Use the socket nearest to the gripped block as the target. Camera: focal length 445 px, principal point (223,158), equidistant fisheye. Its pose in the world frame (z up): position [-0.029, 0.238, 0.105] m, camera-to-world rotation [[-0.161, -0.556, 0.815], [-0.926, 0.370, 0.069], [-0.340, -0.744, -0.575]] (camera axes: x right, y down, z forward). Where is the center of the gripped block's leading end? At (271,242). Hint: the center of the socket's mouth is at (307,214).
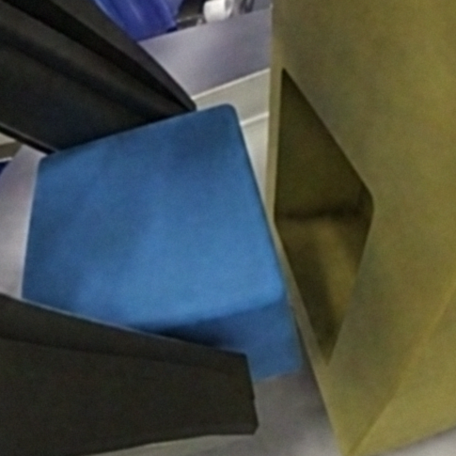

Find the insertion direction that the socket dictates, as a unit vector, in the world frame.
[0.00, -0.94, -0.33]

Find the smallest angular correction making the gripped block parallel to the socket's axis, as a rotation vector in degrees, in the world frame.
[13, -1, 2]

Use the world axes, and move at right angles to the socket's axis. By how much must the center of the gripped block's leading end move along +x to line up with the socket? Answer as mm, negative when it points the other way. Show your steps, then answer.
Move down in the image ≈ -4.0 mm, along [-0.70, 0.23, -0.67]
Move farther from the camera ≈ 2.4 mm, along [0.71, 0.23, -0.67]
x: -4.0 × -0.7 + 2.4 × 0.71 = 4.5 mm
Answer: 4.5

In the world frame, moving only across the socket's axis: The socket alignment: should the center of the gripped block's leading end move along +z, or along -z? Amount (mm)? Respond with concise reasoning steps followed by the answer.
Move down in the image ≈ -4.0 mm, along [-0.70, 0.23, -0.67]
Move farther from the camera ≈ 2.4 mm, along [0.71, 0.23, -0.67]
z: -4.0 × -0.67 + 2.4 × -0.67 = 1.1 mm
Answer: +z, 1.1 mm

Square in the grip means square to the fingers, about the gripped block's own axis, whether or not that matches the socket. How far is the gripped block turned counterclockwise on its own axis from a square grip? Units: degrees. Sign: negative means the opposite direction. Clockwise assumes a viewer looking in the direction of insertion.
-1

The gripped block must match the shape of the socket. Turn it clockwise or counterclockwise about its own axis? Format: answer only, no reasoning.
counterclockwise

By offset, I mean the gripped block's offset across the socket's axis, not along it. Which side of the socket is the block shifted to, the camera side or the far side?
The camera side, 2.4 mm.

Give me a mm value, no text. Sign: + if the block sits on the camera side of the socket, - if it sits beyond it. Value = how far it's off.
2.4

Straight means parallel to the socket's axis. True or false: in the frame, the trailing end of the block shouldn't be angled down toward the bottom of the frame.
True

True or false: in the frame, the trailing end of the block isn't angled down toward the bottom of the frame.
False

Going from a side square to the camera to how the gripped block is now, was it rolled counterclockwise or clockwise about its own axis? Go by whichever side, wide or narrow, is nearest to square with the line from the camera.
counterclockwise

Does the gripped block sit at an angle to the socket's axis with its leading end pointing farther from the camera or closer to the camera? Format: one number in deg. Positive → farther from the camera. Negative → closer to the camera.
-11

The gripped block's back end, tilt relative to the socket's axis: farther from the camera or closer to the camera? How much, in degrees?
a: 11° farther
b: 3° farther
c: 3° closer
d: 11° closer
a

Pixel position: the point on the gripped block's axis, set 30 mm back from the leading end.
(109,281)

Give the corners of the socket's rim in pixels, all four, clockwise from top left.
(281,64), (376,201), (327,370), (272,220)

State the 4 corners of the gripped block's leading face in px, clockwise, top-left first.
(232,97), (289,294), (305,370), (262,215)

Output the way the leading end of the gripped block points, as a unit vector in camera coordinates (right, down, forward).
[0.96, -0.26, -0.04]

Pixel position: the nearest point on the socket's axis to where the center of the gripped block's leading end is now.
(266,219)

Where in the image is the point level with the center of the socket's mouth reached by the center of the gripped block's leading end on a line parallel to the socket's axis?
(313,235)

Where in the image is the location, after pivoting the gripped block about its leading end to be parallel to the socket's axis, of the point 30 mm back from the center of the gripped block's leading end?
(97,262)
